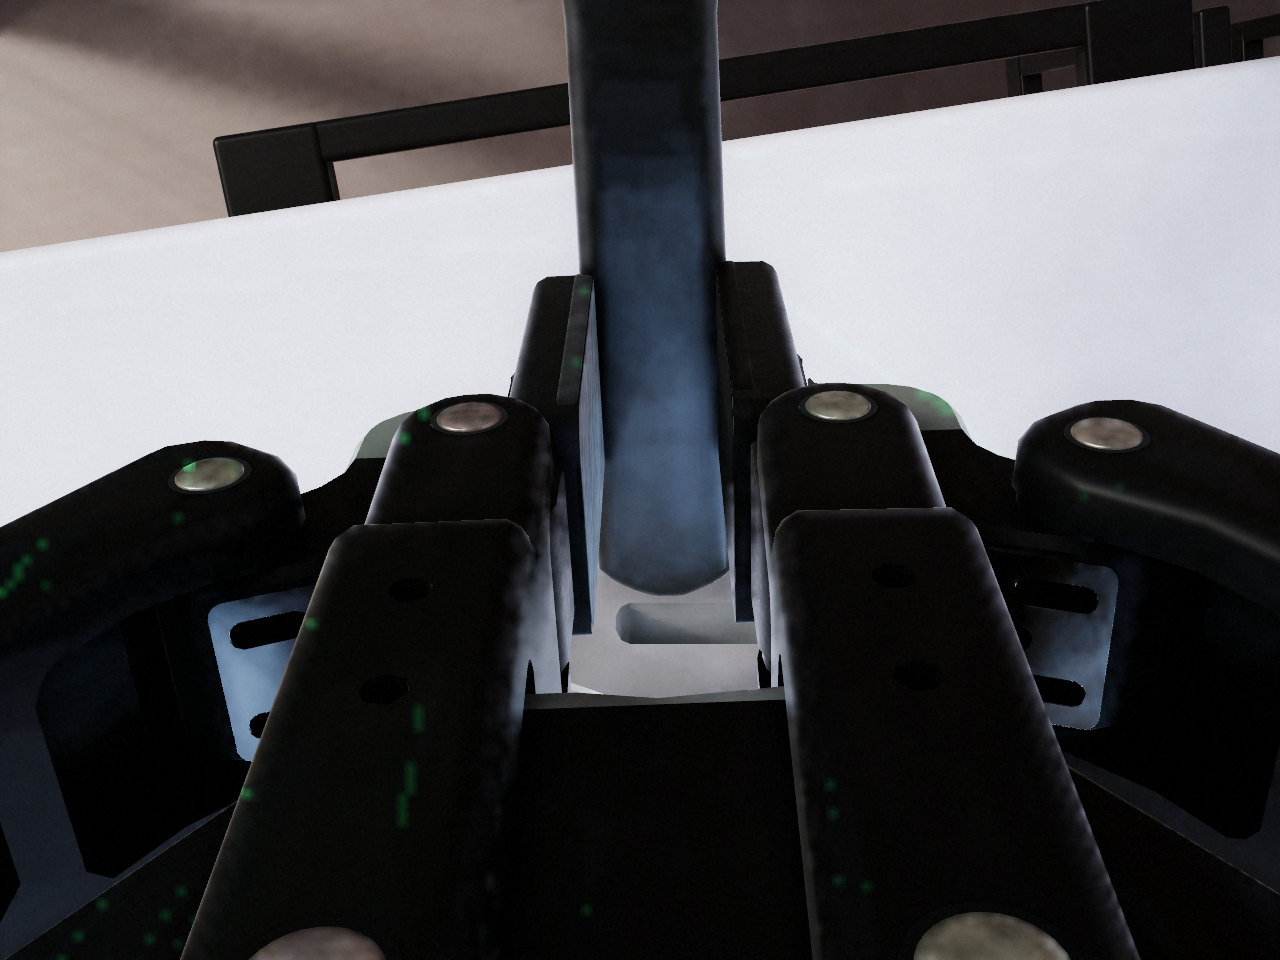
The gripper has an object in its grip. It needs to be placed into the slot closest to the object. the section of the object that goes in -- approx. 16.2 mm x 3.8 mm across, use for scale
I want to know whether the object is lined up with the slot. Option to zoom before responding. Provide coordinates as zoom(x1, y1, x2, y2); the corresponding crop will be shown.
zoom(300, 100, 910, 710)
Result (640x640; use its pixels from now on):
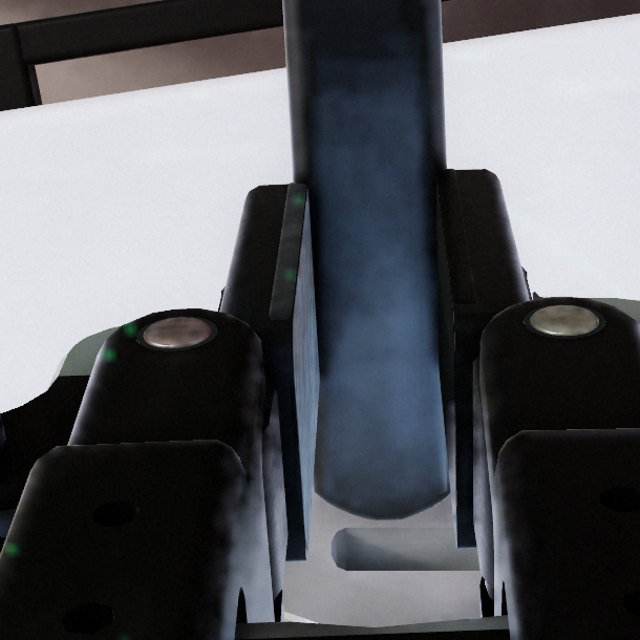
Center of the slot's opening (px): (424, 548)
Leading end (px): (385, 516)
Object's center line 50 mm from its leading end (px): (367, 79)
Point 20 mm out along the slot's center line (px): (430, 391)
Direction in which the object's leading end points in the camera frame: [0.05, 0.87, 0.48]
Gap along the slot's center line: 4 mm
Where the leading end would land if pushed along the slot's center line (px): (385, 546)

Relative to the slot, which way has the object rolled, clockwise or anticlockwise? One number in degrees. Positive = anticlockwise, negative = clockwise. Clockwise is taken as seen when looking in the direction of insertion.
-3

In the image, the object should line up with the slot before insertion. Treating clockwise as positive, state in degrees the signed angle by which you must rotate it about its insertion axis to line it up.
-3°

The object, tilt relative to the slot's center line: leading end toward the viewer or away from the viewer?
Away

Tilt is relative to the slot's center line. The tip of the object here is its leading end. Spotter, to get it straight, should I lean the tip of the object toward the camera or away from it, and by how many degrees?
Toward the camera, 2°

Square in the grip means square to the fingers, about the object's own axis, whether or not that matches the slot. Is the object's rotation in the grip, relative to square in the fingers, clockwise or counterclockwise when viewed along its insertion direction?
Clockwise

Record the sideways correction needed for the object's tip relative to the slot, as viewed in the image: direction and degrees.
Left, 3°

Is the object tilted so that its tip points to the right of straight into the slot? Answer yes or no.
yes
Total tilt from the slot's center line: 3 degrees
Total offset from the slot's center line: 4 mm
